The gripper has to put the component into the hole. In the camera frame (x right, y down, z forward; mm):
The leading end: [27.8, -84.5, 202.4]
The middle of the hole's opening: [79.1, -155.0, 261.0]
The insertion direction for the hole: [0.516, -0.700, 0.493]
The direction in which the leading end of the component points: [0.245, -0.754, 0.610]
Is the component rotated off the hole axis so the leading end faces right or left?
left
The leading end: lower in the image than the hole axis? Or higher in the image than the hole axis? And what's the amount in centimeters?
higher, 0.73 cm
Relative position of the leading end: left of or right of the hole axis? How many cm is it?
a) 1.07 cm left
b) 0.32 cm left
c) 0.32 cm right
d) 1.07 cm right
c
